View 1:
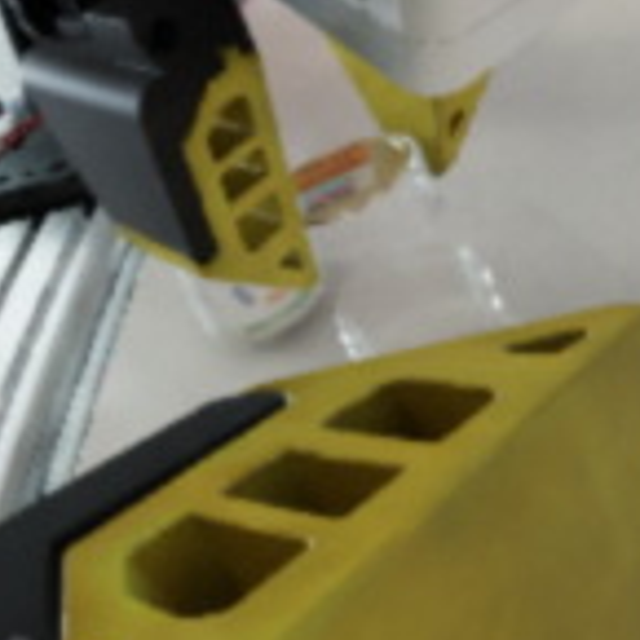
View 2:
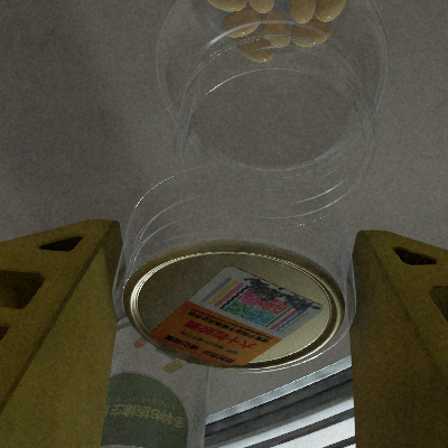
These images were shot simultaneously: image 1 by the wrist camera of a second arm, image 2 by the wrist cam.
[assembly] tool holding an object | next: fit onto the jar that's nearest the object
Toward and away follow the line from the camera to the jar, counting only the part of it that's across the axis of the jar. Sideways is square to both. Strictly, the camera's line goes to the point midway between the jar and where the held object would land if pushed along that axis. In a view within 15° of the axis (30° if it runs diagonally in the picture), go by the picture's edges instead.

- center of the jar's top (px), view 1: (406, 286)
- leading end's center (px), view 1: (365, 237)
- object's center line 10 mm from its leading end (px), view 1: (346, 198)
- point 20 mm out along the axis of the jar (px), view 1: (372, 205)
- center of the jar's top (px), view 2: (274, 152)
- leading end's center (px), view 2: (238, 247)
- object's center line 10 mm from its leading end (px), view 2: (234, 292)
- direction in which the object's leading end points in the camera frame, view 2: [0.08, -0.53, 0.84]
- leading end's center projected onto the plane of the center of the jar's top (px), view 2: (238, 232)
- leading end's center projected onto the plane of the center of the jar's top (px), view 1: (371, 251)
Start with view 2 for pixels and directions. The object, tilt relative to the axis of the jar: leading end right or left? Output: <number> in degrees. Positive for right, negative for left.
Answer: 0
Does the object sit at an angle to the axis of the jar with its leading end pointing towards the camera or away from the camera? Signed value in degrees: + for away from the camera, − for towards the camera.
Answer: -5
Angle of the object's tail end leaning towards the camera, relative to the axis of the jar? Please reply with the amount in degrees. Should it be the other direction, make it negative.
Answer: -5
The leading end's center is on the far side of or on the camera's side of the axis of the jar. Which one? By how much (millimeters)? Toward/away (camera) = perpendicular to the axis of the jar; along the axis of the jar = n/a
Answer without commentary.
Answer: 18 mm to the far side
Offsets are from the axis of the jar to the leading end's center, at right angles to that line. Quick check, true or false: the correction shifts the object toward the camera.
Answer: True
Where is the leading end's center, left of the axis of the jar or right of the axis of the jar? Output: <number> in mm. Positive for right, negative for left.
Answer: -6
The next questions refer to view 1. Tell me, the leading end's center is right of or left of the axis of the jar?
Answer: left
